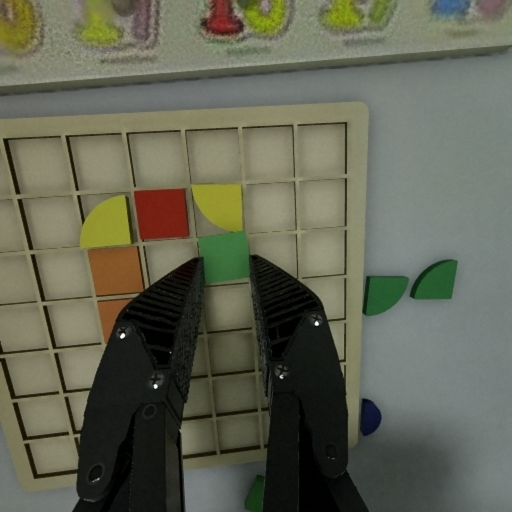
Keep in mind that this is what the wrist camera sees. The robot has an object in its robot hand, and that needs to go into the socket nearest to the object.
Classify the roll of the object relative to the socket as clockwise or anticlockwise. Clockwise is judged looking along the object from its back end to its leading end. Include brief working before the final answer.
Across its leading end, its midline runs from (203, 259) to (248, 252)
Matched to the socket, that would run from (203, 258) to (248, 254)
So it's rolled about 5° anticlockwise
Answer: anticlockwise
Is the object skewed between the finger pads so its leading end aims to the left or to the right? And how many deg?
Hard to tell from this view: probably between 19° left and 9° right. I'd look again from closer, or from another side.
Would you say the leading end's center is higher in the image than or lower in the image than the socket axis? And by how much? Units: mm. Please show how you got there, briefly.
Leading end at (226, 256), socket at (223, 263)
Gap along the axis ≈ 2.0 mm
Pushed straight in, it lands at (226, 255)
Its miss has a component of 7.3 px toward the top of the picture
Scale that way ≈ 1.68 px/mm
Offset = 7.3 / 1.68 = 4.3 mm
Answer: higher, 4.3 mm
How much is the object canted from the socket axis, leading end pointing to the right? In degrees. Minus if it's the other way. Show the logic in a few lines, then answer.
Leading end at (226, 256)
10 mm back along its center line: (225, 259)
If it were straight, that would be at (225, 259)
The difference has a component of 0.4 px to the left
At about 1.87 px/mm, that's 0.4 / 1.87 = 0.2 mm
Its back end leans asin(0.2 / 10) = 1° that way, so its leading end points to the right
Answer: 1
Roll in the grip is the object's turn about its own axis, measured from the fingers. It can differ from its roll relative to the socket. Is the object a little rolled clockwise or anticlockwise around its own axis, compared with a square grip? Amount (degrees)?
anticlockwise, 6°
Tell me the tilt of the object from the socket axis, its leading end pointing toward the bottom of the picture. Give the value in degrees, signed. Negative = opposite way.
1
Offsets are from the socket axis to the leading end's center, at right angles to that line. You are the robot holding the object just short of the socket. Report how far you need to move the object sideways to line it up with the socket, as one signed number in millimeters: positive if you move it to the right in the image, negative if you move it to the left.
-1.6 mm
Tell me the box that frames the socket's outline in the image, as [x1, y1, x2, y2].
[196, 237, 249, 287]
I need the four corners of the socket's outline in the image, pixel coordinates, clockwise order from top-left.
(196, 241), (245, 237), (249, 283), (201, 287)
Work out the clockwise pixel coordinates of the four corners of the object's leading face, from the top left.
(199, 237), (245, 230), (252, 274), (207, 281)
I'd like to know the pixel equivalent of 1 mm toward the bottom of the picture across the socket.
1.7
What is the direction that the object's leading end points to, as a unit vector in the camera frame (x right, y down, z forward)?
[-0.06, -0.16, 0.99]
